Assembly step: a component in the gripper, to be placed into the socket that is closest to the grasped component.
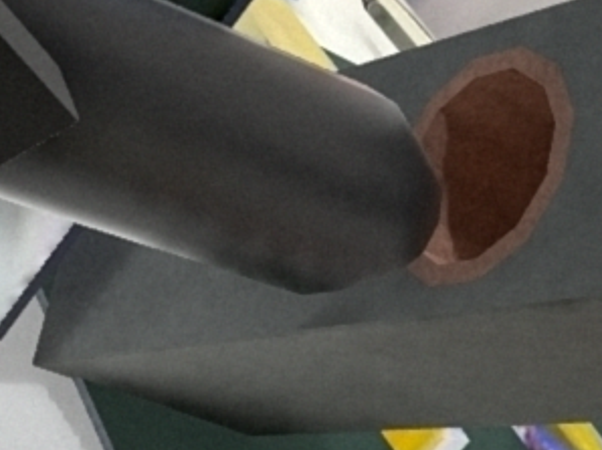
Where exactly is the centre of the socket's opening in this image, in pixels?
(475, 165)
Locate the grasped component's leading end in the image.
(398, 214)
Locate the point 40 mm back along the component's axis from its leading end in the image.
(100, 104)
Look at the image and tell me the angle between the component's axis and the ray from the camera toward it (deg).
50°
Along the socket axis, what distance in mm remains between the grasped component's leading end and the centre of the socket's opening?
6.9 mm
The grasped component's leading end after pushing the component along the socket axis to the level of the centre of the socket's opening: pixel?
(441, 235)
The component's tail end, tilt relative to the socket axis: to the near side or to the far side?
Near side
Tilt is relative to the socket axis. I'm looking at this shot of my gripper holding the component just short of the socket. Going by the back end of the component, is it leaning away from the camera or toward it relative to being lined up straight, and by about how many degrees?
Toward the camera, 5°
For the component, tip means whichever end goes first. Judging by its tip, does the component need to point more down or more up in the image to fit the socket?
down
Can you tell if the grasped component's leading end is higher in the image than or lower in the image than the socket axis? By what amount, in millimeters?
Lower, 9.0 mm
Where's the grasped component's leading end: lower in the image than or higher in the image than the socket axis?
Lower
